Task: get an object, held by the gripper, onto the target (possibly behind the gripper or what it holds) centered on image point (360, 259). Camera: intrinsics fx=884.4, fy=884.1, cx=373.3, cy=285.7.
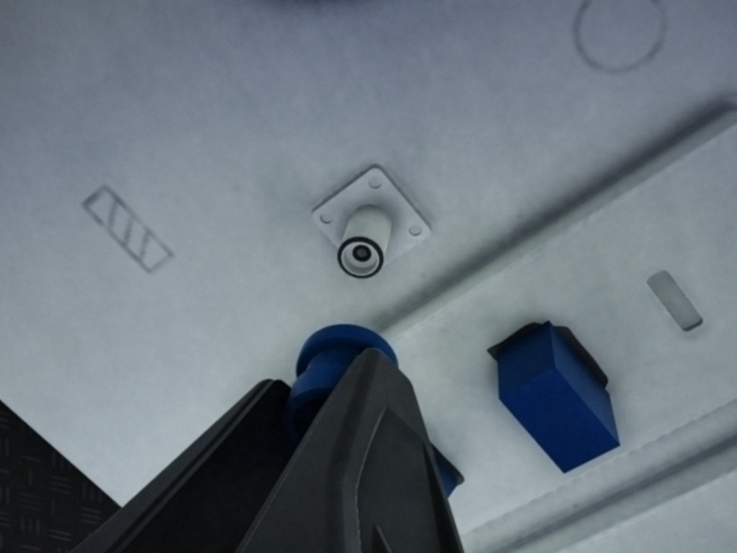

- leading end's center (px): (349, 364)
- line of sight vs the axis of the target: 28.3°
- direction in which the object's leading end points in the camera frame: [0.13, -0.49, 0.86]
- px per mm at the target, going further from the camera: 4.9
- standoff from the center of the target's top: 35.0 mm
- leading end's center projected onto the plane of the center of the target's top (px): (377, 256)
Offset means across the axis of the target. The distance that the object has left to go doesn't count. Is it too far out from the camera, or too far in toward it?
Too far in toward the camera, 1.6 mm.
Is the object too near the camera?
Yes
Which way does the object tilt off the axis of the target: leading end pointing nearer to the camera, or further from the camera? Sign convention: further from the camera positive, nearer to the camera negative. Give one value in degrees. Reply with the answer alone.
-0.5
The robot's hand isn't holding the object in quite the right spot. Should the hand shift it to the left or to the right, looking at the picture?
It should shift it to the left.
